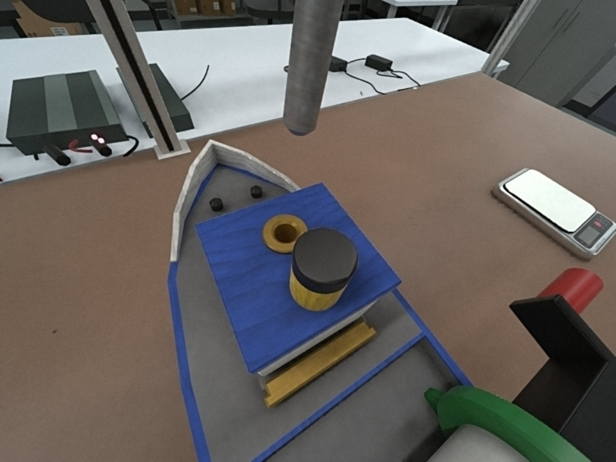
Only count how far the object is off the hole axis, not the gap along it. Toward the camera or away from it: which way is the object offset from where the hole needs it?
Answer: Away
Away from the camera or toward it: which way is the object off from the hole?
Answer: away
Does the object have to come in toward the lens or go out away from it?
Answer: in
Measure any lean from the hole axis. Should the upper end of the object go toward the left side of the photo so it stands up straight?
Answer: Yes
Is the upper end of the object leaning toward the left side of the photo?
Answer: No
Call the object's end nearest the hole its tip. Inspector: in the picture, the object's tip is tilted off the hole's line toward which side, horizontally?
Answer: Left
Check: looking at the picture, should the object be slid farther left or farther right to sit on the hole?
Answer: Farther left
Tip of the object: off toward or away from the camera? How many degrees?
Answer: Toward, 7°
